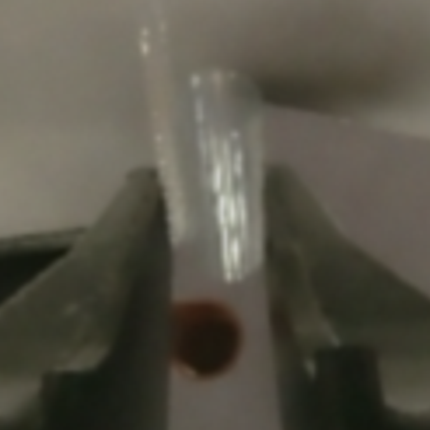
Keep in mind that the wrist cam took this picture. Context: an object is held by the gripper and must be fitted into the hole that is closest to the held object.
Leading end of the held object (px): [218, 245]
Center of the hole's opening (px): [195, 336]
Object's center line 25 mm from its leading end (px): [209, 150]
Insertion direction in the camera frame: [0.22, 0.45, 0.87]
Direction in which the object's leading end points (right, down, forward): [0.05, 0.68, 0.73]
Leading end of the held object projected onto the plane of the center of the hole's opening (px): [255, 290]
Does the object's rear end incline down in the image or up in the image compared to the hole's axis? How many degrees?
Up, 16 degrees
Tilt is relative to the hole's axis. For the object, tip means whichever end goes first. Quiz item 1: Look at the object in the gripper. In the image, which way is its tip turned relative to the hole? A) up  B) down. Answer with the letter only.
B
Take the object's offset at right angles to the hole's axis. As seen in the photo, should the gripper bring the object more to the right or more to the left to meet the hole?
It should bring it more to the left.
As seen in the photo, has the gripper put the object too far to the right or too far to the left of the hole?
It has put it too far to the right.
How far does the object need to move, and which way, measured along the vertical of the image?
8 mm toward the bottom
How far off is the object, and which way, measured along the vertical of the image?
8 mm toward the top
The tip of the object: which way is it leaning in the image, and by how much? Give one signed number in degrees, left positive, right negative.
9°
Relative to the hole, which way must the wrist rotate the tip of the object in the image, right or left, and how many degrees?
Right, 9 degrees
